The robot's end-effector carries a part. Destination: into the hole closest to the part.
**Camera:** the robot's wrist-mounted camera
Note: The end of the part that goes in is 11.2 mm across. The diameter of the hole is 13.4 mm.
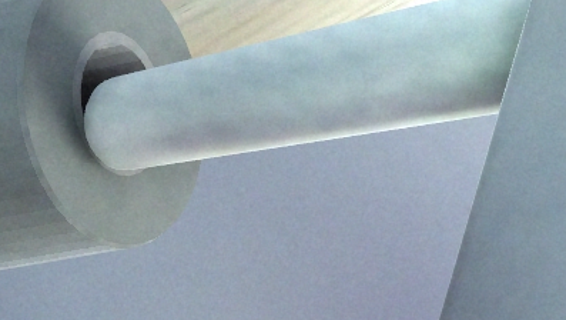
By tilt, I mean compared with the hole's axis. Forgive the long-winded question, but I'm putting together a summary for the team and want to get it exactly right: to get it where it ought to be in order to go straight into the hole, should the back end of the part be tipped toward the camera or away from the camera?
Away
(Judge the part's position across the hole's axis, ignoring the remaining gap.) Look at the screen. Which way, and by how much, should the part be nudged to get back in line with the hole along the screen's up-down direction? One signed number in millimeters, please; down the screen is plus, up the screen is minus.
-2 mm
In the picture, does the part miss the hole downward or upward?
It misses downward in the picture.
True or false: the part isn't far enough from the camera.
True
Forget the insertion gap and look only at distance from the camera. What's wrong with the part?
Too close to the camera.
